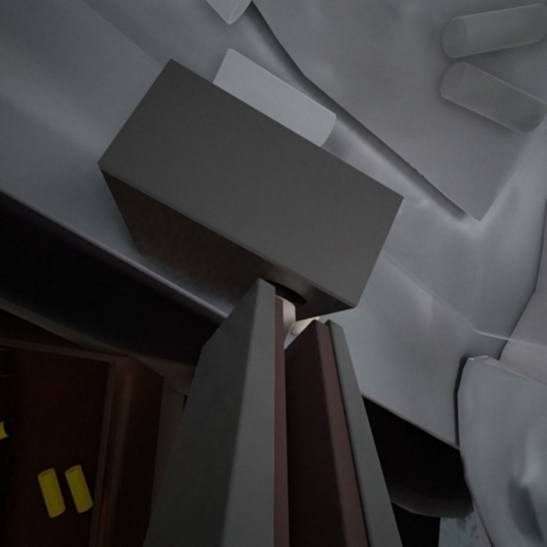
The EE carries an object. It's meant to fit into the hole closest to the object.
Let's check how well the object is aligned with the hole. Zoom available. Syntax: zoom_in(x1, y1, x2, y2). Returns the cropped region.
zoom_in(230, 230, 330, 330)
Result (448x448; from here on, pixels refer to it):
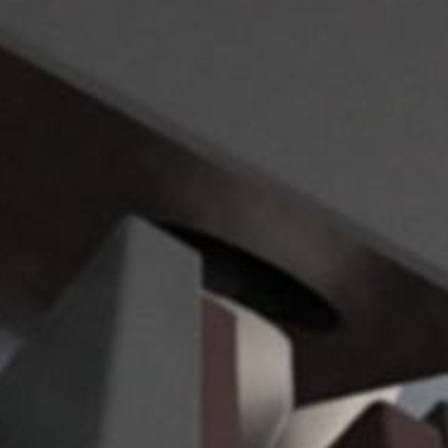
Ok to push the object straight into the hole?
No. Move the object 1.8 mm away from the camera. Then slide it straight in.
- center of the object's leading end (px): (228, 307)
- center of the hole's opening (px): (240, 278)
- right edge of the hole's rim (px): (343, 329)
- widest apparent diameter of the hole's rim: 225 px
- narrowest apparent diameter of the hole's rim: 52 px
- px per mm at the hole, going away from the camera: 4.8
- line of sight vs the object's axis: 77°
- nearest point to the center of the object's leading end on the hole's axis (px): (223, 313)
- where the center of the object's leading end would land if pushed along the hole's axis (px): (246, 271)
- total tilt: 1°
